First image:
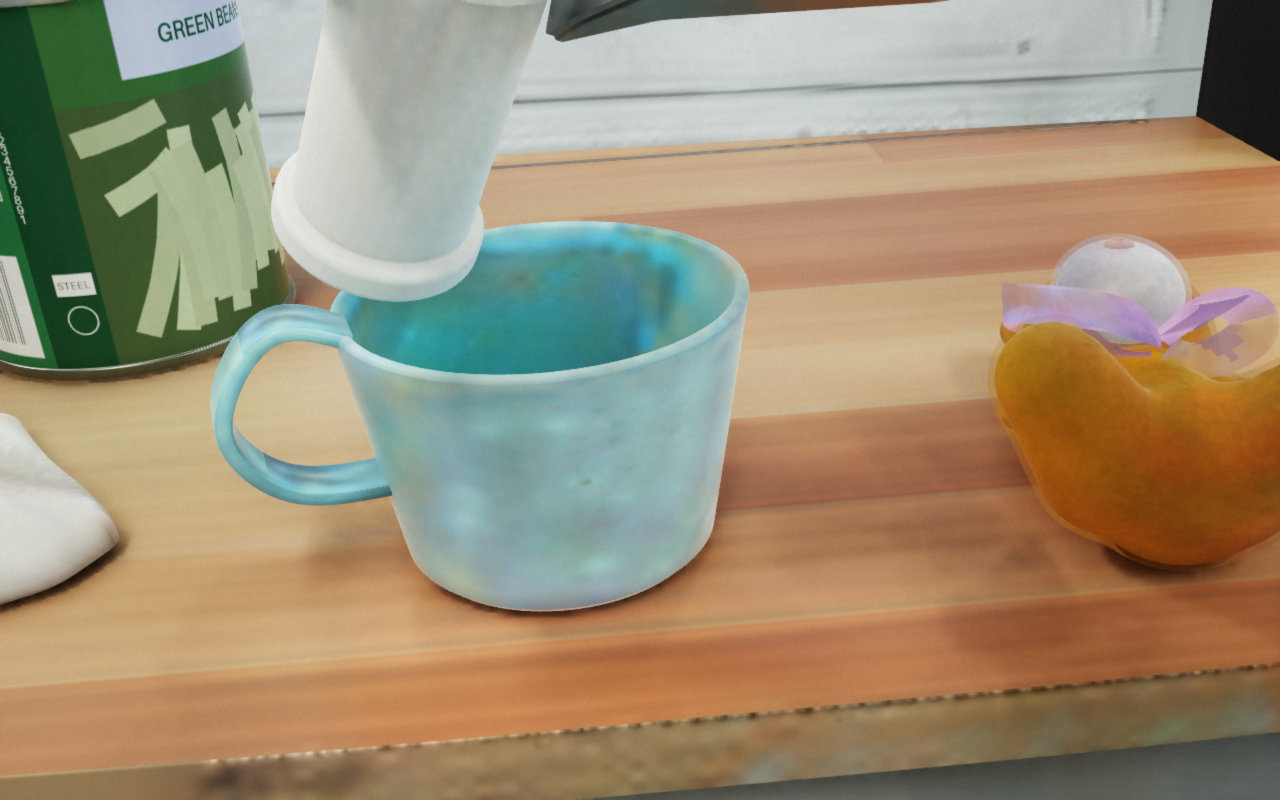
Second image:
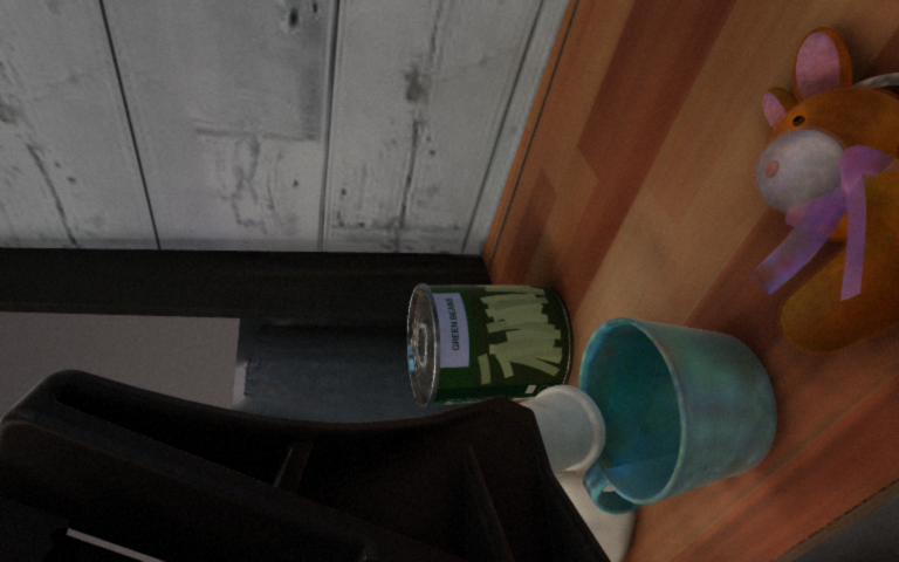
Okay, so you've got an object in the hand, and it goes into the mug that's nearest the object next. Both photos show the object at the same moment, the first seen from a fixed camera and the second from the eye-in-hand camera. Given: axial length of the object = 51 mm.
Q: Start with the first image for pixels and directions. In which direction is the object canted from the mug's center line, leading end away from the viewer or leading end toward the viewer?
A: Away
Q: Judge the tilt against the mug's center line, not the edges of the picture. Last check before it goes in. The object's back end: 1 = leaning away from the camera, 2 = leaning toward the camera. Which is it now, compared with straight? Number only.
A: 2
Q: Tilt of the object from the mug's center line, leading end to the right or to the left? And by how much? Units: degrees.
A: 18° left
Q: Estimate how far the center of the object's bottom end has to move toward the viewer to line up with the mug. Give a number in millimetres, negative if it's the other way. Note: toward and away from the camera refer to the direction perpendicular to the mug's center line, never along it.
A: 10
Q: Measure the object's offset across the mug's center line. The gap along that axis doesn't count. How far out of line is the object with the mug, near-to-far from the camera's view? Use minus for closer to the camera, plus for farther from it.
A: +10 mm
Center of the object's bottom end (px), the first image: [376, 228]
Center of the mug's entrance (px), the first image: [539, 288]
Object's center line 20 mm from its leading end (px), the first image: [405, 119]
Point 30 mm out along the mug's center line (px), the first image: [519, 74]
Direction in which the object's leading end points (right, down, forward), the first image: [-0.34, 0.62, 0.71]
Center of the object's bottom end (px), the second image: [568, 425]
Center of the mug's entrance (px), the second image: [622, 408]
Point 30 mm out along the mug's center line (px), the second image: [538, 414]
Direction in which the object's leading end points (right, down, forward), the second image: [0.68, -0.01, 0.74]
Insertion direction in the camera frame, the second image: [0.96, 0.00, 0.28]
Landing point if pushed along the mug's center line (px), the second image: [588, 424]
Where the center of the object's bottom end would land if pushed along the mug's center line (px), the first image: [384, 280]
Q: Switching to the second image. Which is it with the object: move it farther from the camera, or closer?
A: Move it closer to the camera, 24 mm.
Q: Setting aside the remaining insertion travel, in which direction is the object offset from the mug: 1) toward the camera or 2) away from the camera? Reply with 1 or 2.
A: 2
